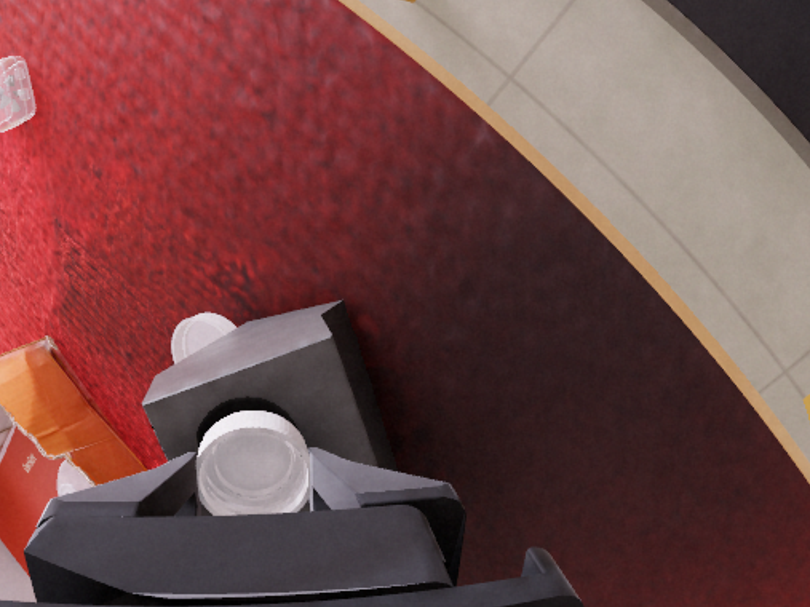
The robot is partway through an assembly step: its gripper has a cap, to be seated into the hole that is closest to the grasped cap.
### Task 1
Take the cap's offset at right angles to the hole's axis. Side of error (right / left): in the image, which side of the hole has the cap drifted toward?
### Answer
Right
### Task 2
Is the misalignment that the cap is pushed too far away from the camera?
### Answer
No
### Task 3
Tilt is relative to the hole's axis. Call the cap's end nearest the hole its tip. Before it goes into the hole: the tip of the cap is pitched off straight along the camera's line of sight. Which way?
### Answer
Toward the lens
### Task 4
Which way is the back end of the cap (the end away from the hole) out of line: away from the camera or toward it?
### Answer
Away from the camera
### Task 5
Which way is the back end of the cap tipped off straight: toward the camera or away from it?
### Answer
The back end is tipped away from the camera.
